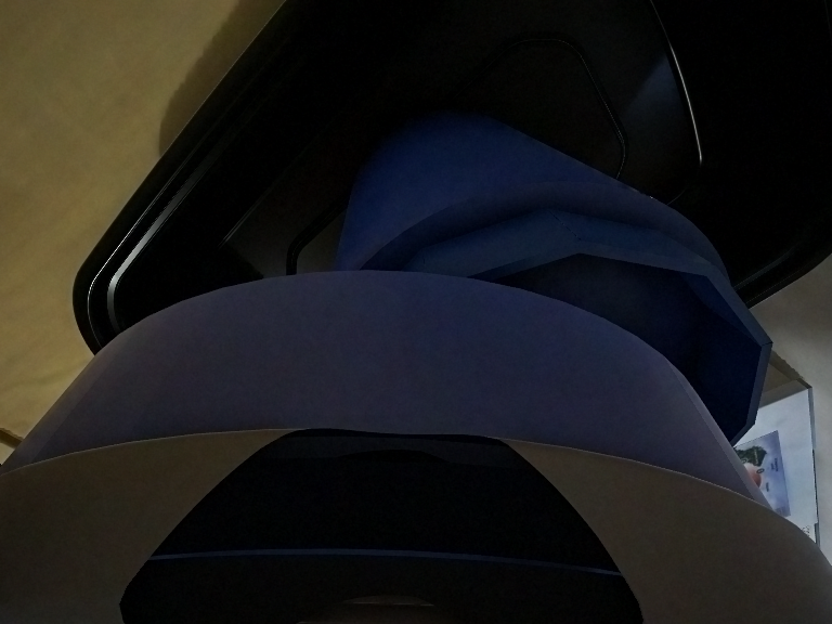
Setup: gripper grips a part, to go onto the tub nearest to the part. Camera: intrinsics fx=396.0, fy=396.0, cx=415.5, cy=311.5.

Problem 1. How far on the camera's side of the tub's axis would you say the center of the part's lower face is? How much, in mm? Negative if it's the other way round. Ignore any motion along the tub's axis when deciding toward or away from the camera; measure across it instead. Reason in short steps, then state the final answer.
Leading end at (393, 504), tub at (544, 444)
Gap along the axis ≈ 8.8 mm
Pushed straight on, it lands at (391, 449)
Its miss has a component of 27.3 px nearer to the camera
Scale that way ≈ 4.37 px/mm
Offset = 27.3 / 4.37 = 6.2 mm
So: 6.2

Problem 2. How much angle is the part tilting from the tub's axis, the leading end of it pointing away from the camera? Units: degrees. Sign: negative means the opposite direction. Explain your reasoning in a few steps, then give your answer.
Leading end at (393, 504)
10 mm back along its center line: (387, 597)
If it were straight, that would be at (395, 592)
The difference has a component of 6.0 px further from the camera
At about 4.69 px/mm, that's 6.0 / 4.69 = 1.3 mm
Its back end leans asin(1.3 / 10) = 7° that way, so its leading end points nearer to the camera
So: -7

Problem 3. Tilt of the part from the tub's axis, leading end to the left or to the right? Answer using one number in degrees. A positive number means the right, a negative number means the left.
7

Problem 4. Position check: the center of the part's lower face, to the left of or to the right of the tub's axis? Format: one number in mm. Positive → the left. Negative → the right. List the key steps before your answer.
Leading end at (393, 504), tub at (544, 444)
Gap along the axis ≈ 8.8 mm
Pushed straight on, it lands at (391, 449)
Its miss has a component of 149.9 px to the left
Scale that way ≈ 6.67 px/mm
Offset = 149.9 / 6.67 = 22.5 mm
So: 22.5
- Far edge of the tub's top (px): (552, 552)
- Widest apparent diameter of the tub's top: 455 px
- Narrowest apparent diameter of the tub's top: 291 px
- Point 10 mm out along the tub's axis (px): (571, 506)
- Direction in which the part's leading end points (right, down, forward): [0.01, -0.65, 0.76]
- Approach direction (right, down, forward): [-0.07, -0.53, 0.85]
